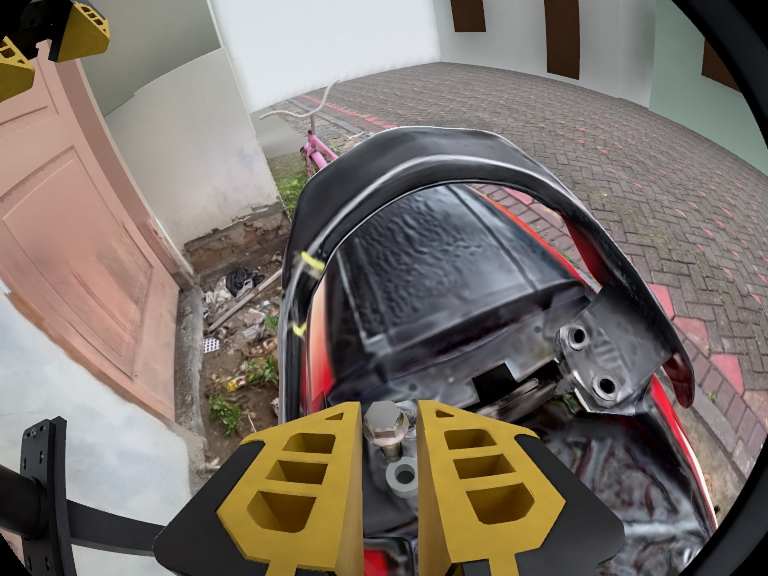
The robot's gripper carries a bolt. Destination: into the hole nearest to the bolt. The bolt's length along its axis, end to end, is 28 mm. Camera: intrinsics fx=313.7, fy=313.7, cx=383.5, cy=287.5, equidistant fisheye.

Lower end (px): (393, 455)
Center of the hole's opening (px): (404, 474)
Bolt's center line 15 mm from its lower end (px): (388, 435)
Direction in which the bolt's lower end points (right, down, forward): [0.12, 0.81, 0.58]
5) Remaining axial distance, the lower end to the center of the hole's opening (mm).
Unclear when looking along the axis: roughly 14 to 29 mm. A side view would help.
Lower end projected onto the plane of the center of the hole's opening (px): (396, 465)
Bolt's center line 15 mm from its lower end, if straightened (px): (390, 444)
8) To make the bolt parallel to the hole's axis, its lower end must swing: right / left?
Left
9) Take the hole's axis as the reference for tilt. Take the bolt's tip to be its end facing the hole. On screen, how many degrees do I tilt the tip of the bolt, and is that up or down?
12°, up
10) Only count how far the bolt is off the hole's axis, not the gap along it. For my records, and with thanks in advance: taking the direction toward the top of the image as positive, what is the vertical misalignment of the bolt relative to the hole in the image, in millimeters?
+3.8 mm
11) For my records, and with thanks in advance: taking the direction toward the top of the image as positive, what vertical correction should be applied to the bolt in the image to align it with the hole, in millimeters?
-3.8 mm
